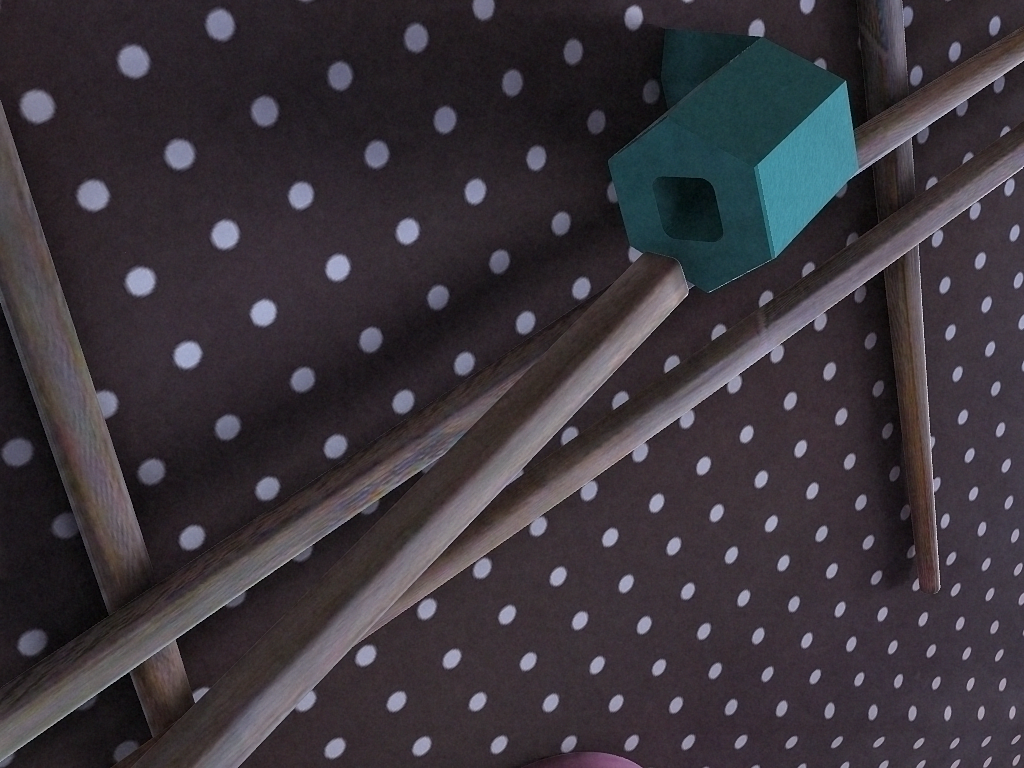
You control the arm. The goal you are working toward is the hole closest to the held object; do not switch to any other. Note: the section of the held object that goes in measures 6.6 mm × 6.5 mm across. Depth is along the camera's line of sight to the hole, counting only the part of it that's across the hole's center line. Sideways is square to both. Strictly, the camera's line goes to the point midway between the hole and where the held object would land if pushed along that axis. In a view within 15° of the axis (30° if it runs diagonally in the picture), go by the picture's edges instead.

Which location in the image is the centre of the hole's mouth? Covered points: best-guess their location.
(687,209)
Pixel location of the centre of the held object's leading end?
(667,271)
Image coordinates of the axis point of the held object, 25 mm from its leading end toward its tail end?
(546,394)
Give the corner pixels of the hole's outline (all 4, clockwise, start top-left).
(649,175), (711,178), (726,243), (665,238)
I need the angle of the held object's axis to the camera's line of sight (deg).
57°
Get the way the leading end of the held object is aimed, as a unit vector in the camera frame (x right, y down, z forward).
[0.65, -0.65, 0.40]
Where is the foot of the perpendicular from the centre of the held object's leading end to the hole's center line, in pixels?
(643,250)
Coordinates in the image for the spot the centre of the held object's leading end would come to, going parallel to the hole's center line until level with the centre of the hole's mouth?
(710,229)
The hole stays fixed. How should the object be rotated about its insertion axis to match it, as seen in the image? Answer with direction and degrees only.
counterclockwise 3 degrees
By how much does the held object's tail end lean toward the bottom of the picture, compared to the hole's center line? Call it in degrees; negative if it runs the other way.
1
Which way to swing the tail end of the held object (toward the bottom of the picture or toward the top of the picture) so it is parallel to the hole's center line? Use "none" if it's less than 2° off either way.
none
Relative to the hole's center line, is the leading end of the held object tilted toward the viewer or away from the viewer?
toward
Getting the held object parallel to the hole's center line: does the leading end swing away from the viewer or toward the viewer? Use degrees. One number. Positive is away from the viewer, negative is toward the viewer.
10
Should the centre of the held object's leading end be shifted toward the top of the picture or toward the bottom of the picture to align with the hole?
up
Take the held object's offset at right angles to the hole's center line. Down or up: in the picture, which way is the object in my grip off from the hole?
down
